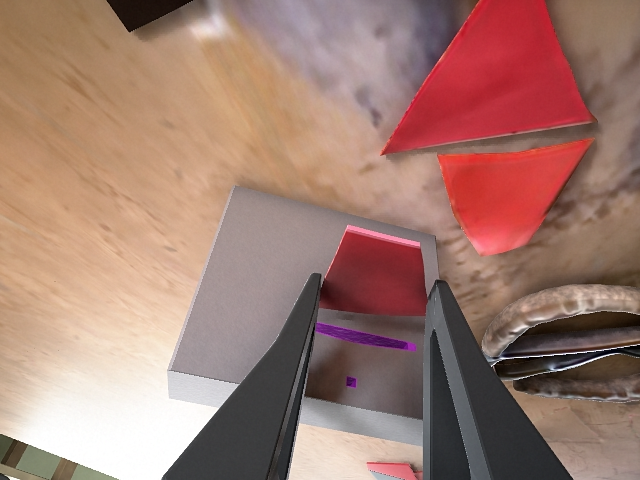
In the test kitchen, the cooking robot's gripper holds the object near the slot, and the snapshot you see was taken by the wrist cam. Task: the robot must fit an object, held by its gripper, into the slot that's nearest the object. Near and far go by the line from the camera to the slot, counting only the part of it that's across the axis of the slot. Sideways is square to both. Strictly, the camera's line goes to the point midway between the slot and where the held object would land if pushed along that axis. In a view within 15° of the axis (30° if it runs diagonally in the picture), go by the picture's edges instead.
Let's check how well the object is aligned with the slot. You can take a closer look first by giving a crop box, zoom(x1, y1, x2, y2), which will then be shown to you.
zoom(230, 130, 550, 450)
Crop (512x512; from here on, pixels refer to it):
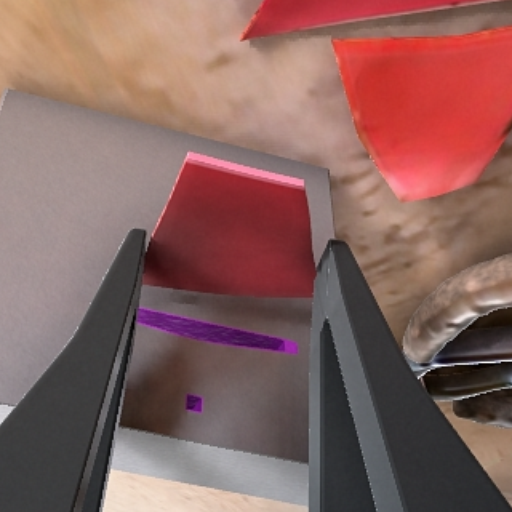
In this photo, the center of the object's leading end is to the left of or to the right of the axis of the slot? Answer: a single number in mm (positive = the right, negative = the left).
0.2
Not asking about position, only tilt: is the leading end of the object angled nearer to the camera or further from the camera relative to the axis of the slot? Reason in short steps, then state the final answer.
Leading end at (224, 291)
50 mm back along its center line: (238, 168)
If it were straight, that would be at (319, 145)
The difference has a component of 50.8 px nearer to the camera
At about 3.98 px/mm, that's 50.8 / 3.98 = 12.8 mm
Its back end leans asin(12.8 / 50) = 15° that way, so its leading end points further from the camera
Answer: further
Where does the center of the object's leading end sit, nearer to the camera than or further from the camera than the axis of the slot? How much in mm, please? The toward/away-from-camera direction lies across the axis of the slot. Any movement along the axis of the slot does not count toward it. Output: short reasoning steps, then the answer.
Leading end at (224, 291), slot at (198, 330)
Gap along the axis ≈ 12.4 mm
Pushed straight in, it lands at (207, 317)
Its miss has a component of 16.0 px further from the camera
Scale that way ≈ 3.55 px/mm
Offset = 16.0 / 3.55 = 4.5 mm
Answer: further, 4.5 mm
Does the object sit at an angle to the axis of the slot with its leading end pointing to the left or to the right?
right
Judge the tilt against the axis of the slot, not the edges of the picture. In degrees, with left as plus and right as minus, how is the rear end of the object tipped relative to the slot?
+10°
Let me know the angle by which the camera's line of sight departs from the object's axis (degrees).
24°
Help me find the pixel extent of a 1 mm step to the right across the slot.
4.3
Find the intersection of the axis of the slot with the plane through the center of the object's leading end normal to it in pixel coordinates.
(214, 304)
